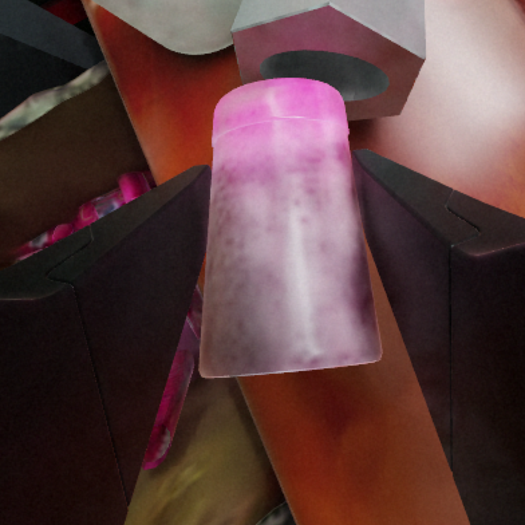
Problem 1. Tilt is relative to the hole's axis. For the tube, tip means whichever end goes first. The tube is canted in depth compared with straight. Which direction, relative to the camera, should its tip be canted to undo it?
Toward the camera

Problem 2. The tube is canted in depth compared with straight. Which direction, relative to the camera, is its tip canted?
Away from the camera

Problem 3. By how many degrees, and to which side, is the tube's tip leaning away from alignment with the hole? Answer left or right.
14 degrees, left

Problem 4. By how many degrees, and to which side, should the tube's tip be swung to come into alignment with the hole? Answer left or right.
14 degrees, right

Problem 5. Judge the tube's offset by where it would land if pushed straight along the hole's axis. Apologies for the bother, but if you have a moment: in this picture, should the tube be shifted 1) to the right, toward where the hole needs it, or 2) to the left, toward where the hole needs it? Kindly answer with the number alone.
1

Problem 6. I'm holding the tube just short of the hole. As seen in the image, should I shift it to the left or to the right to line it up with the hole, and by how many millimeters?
To the right, 12 mm
